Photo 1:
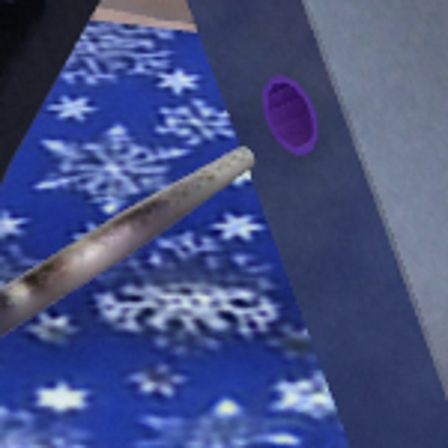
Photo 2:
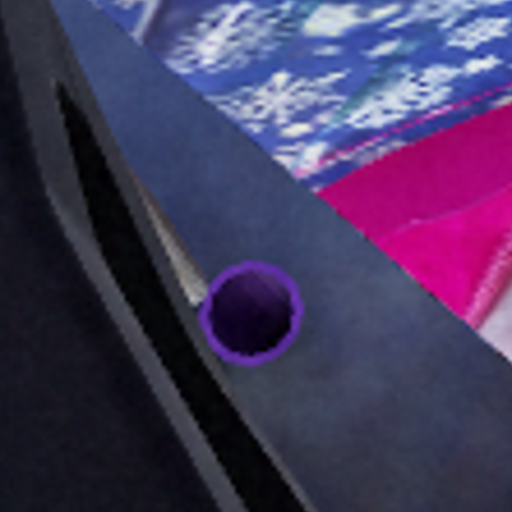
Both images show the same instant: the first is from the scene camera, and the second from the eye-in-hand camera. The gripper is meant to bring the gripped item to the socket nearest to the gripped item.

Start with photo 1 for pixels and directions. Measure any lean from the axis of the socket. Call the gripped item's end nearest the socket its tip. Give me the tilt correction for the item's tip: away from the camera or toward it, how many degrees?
Away from the camera, 5.3°
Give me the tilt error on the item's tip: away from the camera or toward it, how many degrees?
Toward the camera, 5.3°
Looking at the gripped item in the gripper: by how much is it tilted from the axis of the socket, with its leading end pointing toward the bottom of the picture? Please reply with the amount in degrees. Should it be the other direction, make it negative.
-7.7
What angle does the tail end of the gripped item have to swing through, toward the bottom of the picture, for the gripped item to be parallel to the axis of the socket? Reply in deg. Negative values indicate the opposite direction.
-7.7
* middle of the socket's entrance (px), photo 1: [290, 115]
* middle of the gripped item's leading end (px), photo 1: [251, 153]
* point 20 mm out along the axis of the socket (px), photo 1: [158, 172]
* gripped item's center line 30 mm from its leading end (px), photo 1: [52, 280]
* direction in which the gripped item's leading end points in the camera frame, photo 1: [0.74, -0.46, 0.49]
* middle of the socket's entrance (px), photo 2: [250, 312]
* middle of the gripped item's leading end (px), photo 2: [197, 292]
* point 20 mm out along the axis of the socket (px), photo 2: [193, 260]
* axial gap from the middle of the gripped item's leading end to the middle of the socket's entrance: 8.3 mm
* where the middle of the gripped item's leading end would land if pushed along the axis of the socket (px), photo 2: [221, 313]
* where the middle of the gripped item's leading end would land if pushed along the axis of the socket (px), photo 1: [305, 129]
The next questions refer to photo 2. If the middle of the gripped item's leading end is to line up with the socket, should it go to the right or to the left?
right
